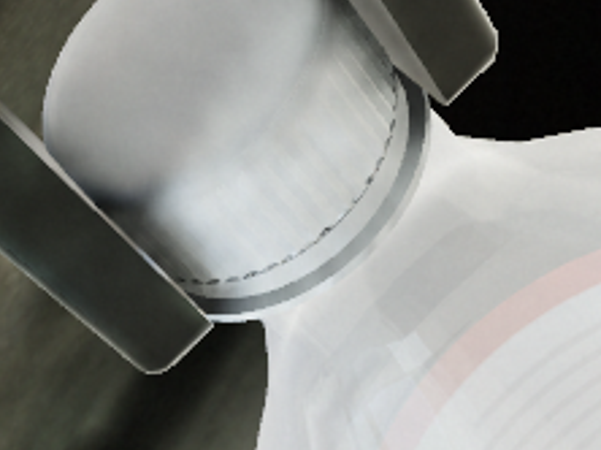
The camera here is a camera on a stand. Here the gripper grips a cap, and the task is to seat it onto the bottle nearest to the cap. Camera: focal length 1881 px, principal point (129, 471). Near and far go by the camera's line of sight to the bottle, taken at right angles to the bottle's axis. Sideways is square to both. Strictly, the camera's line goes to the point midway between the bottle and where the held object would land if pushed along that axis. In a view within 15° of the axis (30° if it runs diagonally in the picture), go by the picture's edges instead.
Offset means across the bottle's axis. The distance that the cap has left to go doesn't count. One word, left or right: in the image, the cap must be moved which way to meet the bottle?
right

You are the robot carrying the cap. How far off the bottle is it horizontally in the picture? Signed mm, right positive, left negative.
-1.6 mm

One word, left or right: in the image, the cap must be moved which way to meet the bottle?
right

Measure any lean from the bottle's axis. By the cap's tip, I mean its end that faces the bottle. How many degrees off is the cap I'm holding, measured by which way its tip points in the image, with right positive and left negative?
-3°

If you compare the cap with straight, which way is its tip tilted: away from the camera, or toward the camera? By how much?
Away from the camera, 7 degrees

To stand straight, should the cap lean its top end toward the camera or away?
away

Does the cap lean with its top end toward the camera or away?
toward
